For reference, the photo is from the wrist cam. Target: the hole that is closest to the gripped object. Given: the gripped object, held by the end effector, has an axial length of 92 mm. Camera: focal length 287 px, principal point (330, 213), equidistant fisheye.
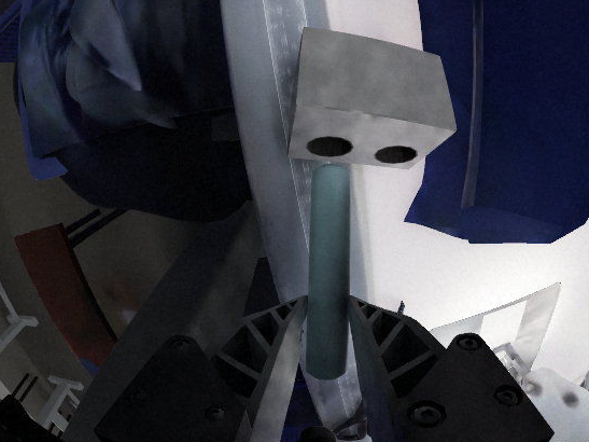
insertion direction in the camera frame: [0.01, -0.97, 0.23]
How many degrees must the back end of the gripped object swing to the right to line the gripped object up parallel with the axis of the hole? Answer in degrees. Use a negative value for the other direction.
+1
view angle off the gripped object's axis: 68°
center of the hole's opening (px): (329, 147)
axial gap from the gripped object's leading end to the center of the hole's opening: 8.4 mm
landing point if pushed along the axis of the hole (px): (331, 151)
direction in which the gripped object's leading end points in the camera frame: [0.02, -0.97, 0.23]
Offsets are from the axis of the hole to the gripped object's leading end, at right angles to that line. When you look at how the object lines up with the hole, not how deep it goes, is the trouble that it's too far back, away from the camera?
Yes
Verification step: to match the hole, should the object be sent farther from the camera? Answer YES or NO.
NO
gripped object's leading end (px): (331, 168)
